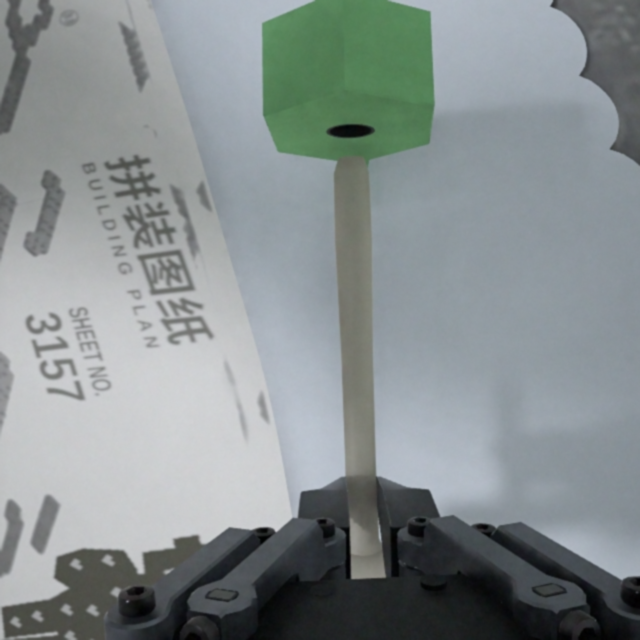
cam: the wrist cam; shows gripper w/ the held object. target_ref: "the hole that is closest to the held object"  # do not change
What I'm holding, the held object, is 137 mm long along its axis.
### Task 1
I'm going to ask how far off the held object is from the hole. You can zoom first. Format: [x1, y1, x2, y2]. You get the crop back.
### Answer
[260, 90, 440, 270]
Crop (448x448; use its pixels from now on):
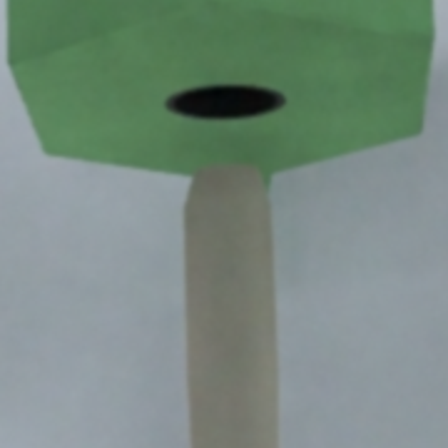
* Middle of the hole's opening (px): [225, 102]
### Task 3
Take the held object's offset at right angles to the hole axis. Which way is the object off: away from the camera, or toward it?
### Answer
away
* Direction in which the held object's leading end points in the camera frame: [-0.02, -0.99, 0.16]
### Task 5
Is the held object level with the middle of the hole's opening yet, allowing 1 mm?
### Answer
No
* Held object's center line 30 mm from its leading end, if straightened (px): [232, 388]
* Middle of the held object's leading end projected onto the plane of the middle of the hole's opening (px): [224, 120]
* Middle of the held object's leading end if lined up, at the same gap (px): [226, 148]
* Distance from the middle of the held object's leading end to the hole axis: 5.7 mm
